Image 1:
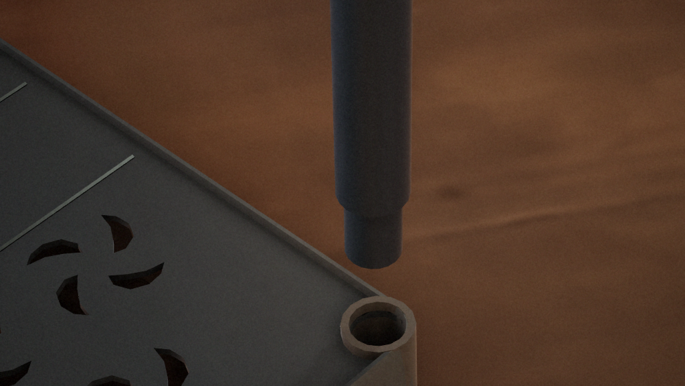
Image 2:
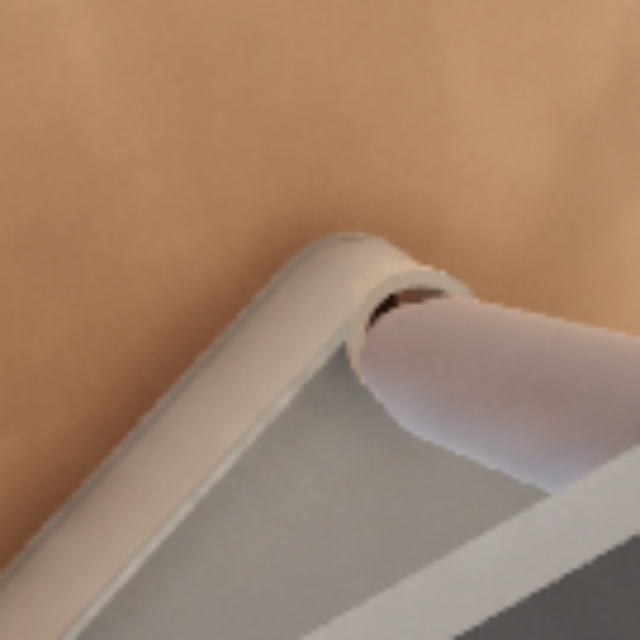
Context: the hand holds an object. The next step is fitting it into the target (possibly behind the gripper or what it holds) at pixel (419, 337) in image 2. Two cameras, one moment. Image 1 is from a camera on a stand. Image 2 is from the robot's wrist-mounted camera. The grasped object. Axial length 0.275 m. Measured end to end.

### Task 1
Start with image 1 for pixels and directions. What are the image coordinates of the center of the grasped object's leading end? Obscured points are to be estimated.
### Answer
(373, 247)
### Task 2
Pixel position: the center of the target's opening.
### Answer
(378, 323)
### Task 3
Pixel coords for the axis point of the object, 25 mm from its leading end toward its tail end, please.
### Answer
(372, 166)
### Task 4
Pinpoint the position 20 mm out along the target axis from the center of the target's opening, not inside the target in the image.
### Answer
(376, 260)
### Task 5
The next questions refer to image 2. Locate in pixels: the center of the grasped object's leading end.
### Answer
(415, 357)
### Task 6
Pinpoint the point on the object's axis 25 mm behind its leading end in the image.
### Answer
(462, 373)
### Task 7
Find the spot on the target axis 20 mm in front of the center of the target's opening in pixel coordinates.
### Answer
(449, 351)
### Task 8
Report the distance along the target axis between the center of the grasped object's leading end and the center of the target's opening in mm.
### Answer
20 mm
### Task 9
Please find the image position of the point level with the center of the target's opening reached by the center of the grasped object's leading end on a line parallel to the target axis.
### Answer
(387, 343)
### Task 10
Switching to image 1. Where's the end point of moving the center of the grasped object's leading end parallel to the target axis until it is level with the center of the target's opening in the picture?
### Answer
(375, 310)
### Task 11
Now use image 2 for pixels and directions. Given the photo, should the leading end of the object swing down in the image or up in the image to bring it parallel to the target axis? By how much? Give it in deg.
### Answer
1° up
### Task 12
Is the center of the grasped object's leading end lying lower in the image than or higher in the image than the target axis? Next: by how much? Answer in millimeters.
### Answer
1 mm lower
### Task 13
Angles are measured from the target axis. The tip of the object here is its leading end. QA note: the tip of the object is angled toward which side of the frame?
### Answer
Left
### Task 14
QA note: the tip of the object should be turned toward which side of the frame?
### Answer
Right
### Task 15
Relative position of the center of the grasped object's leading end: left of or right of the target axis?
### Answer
Left
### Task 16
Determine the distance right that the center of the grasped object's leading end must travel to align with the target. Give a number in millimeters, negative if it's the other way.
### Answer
4
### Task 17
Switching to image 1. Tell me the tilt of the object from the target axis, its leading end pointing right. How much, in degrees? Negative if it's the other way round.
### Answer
-1
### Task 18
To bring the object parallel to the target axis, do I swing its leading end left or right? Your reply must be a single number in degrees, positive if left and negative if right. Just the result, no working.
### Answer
-1
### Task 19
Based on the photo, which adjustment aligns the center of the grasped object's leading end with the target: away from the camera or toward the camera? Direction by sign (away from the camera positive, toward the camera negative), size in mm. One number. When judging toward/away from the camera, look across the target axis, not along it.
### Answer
-4
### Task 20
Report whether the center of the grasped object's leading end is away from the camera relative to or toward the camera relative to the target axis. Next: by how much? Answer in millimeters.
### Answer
4 mm away
